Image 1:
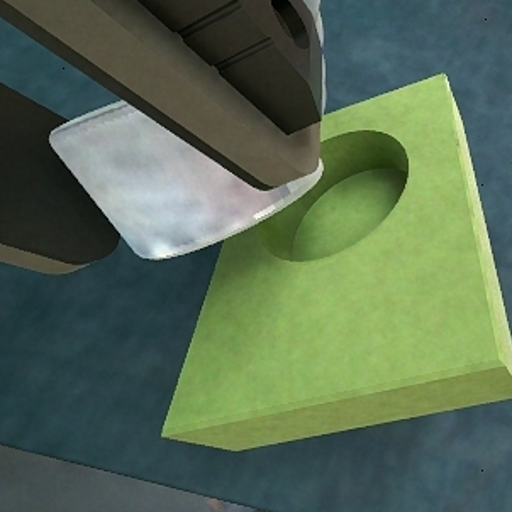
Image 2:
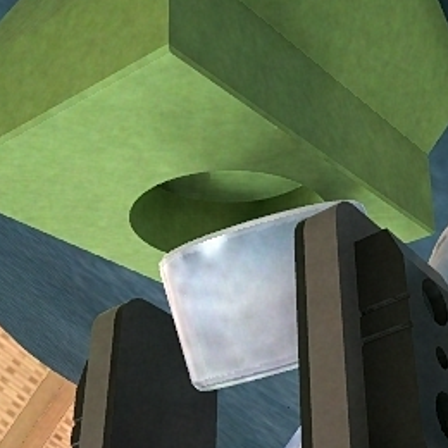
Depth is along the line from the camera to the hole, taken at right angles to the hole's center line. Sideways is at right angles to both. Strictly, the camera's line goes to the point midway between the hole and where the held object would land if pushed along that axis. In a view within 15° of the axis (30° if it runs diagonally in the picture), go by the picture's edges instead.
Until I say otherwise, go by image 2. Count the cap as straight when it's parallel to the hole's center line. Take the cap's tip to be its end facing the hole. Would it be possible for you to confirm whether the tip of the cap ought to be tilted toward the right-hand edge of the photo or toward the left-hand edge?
It ought to be tilted toward the right-hand edge.

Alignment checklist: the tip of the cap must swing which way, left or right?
right

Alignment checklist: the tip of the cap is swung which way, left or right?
left

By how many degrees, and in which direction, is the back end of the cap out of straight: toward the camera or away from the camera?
20°, away from the camera

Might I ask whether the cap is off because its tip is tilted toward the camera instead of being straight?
Yes

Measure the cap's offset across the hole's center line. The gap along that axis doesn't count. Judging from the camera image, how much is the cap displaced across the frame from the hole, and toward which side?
4.8 mm toward the right

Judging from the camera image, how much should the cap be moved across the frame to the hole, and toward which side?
4.8 mm toward the left

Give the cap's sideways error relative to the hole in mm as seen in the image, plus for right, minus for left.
+4.8 mm

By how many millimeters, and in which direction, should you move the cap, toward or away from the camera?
13.9 mm away from the camera
